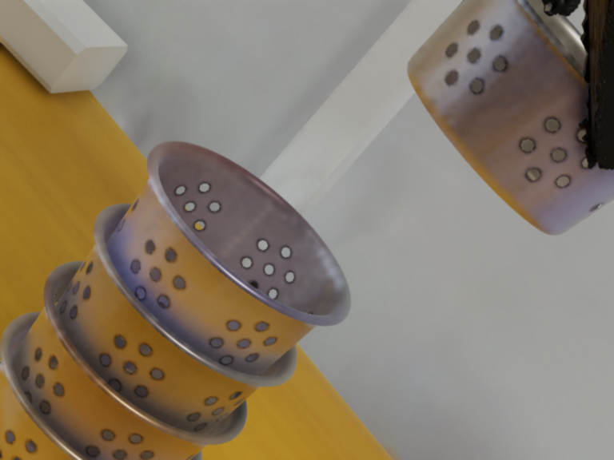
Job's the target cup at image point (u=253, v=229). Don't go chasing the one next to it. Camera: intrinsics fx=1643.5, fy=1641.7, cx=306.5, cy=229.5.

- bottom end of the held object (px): (480, 150)
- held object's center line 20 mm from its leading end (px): (539, 100)
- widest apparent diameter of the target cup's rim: 234 px
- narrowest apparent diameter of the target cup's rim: 84 px
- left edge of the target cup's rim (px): (165, 151)
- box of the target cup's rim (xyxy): [160, 147, 344, 314]
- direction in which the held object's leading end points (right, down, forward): [-0.72, 0.64, 0.27]

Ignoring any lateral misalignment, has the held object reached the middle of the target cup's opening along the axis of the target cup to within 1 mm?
no
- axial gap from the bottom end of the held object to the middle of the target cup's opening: 69 mm
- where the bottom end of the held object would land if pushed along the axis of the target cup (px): (313, 334)
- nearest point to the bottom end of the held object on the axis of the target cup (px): (408, 51)
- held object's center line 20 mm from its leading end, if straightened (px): (532, 94)

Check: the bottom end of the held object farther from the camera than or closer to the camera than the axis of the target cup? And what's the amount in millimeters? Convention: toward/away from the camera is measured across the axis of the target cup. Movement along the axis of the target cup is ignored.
30 mm closer

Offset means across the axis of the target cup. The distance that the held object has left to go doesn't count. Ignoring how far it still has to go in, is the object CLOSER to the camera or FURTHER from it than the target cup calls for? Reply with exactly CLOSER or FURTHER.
CLOSER

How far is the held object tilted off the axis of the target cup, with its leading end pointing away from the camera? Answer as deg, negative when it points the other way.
-4

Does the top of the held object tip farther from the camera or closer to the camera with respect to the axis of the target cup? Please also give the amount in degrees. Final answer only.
4° farther

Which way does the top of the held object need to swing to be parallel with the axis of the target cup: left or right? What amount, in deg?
7° left
